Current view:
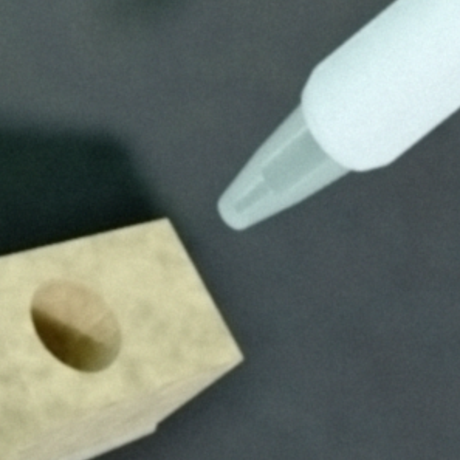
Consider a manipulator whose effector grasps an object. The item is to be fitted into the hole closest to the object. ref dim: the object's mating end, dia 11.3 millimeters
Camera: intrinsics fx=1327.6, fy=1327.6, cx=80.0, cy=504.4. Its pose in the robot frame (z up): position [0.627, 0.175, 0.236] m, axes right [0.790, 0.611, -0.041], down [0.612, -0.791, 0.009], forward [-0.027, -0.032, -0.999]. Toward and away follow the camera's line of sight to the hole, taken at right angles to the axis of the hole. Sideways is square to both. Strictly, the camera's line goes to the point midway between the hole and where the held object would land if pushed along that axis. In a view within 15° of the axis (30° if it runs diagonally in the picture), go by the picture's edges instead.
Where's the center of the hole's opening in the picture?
(76, 324)
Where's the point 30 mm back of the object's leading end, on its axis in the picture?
(438, 45)
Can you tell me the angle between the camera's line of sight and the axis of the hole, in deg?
44.5 degrees
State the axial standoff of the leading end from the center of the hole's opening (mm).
30.5 mm
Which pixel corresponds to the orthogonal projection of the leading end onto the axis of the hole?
(220, 193)
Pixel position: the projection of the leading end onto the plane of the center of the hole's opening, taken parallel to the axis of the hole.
(87, 341)
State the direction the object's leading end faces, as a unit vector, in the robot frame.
[-0.24, -0.63, -0.74]
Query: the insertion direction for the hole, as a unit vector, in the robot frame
[-0.21, -0.64, -0.74]
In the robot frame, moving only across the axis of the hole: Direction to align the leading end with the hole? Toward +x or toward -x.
-x
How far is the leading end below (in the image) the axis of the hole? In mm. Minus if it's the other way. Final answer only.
2.5
